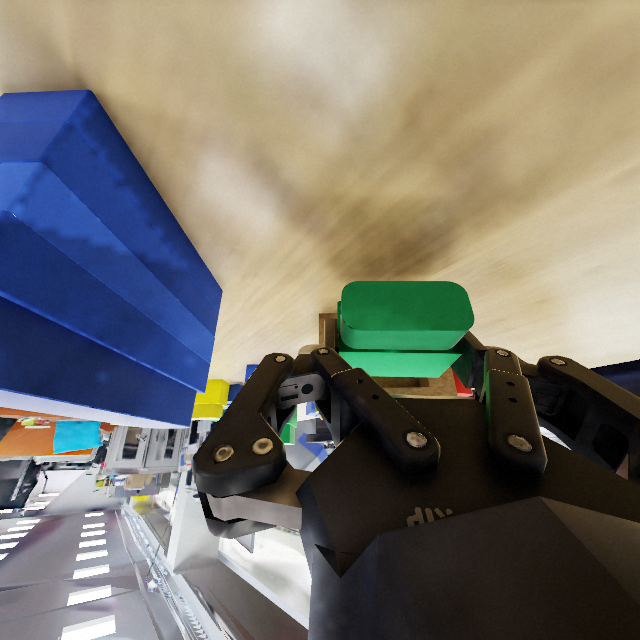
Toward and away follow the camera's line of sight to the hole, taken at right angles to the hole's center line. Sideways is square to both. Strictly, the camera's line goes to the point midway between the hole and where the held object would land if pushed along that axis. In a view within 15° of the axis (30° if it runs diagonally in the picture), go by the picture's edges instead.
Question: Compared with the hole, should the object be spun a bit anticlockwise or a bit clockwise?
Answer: anticlockwise
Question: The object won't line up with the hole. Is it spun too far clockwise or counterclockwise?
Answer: It's spun 2° too far clockwise.
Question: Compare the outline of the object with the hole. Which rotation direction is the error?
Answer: Clockwise
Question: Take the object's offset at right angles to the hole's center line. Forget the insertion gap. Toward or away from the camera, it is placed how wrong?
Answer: Too much toward the camera
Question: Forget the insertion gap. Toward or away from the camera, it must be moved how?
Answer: Away from the camera
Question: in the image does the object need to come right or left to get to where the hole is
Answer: right
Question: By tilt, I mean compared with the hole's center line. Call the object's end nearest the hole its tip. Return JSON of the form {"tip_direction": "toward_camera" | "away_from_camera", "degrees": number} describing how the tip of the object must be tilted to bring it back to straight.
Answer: {"tip_direction": "away_from_camera", "degrees": 4}
